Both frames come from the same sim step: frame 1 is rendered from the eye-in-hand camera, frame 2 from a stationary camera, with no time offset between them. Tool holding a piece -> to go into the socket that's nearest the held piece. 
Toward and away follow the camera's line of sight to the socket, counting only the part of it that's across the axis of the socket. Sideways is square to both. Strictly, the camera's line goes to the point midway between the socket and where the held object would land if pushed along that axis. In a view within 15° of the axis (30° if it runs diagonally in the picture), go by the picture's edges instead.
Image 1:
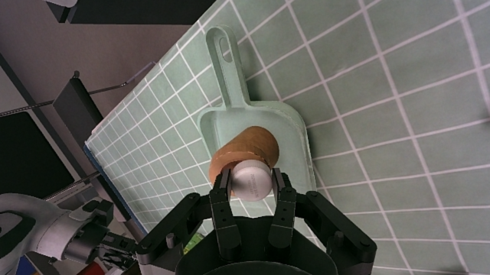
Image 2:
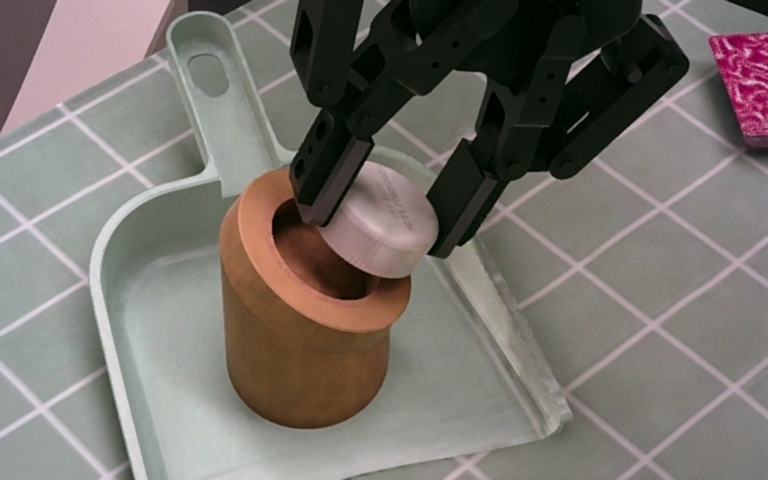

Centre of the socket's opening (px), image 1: [240, 176]
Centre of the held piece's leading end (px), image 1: [251, 176]
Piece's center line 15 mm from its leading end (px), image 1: [251, 185]
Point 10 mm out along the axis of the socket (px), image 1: [239, 182]
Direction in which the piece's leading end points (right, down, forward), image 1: [0.00, -0.42, 0.91]
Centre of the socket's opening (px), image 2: [327, 247]
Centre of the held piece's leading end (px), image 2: [365, 233]
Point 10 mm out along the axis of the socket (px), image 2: [342, 230]
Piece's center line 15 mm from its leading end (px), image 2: [387, 203]
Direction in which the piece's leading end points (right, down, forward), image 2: [-0.49, 0.69, 0.53]
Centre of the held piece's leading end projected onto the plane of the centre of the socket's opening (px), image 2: [356, 244]
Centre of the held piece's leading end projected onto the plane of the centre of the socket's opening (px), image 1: [251, 172]

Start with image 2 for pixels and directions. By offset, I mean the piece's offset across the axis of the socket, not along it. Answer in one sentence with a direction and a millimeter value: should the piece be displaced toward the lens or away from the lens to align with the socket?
It should be displaced 11.3 mm toward the lens.

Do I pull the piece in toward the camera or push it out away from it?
Pull it in toward the camera, 11.3 mm.

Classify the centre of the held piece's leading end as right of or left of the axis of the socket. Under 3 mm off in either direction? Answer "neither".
Right

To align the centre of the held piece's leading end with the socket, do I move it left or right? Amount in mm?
Left, 6.5 mm

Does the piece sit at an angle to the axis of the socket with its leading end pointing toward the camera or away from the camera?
Toward

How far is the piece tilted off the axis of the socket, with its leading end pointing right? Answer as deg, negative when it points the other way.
5

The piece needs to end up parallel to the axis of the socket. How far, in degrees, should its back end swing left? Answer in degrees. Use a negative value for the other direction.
-5

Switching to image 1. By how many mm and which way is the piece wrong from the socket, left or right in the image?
12.0 mm right
